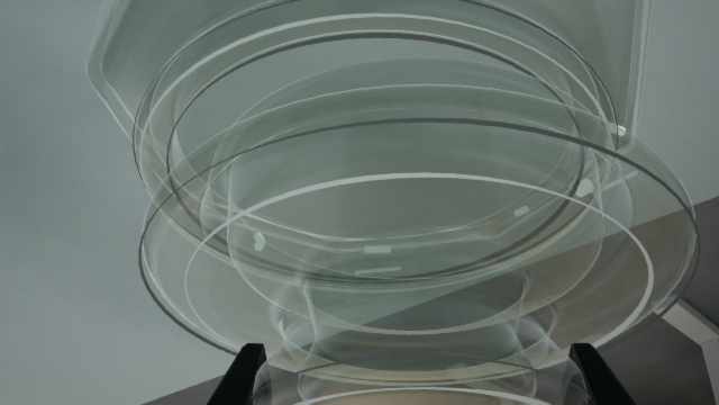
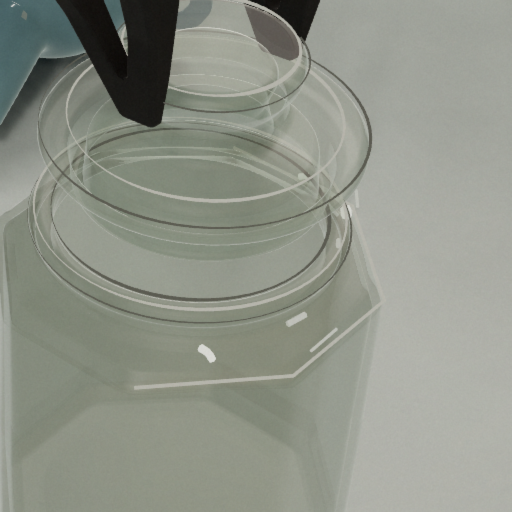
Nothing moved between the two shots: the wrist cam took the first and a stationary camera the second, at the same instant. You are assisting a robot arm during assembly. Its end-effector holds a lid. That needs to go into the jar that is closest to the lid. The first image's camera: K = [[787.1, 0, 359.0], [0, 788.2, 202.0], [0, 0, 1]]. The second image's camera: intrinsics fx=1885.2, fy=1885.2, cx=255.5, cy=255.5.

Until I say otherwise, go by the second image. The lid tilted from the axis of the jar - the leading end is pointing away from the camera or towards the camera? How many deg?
Away, 1 degree

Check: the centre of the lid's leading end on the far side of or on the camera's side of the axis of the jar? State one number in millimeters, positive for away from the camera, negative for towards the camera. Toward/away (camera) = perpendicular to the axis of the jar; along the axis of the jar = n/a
8

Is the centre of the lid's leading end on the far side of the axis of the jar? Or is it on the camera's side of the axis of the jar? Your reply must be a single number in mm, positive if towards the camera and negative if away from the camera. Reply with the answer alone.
-8

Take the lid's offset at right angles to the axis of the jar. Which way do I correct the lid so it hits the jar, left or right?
left
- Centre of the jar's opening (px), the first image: (372, 183)
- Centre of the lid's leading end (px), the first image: (411, 190)
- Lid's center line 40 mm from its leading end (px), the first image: (416, 391)
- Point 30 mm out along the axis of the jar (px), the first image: (374, 320)
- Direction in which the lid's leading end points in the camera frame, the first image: [0.01, -0.84, 0.54]
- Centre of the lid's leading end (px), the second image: (200, 180)
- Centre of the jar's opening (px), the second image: (189, 208)
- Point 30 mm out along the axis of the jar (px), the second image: (196, 125)
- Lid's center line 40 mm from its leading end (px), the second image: (210, 69)
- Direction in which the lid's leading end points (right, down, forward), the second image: [-0.09, 0.76, 0.64]
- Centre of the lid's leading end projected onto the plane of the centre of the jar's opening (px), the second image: (199, 193)
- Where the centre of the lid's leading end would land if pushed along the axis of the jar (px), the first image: (410, 171)

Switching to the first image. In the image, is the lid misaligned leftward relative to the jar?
No

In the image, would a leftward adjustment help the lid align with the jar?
Yes

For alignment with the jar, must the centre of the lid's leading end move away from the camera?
Yes

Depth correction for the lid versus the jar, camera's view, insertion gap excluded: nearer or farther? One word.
farther
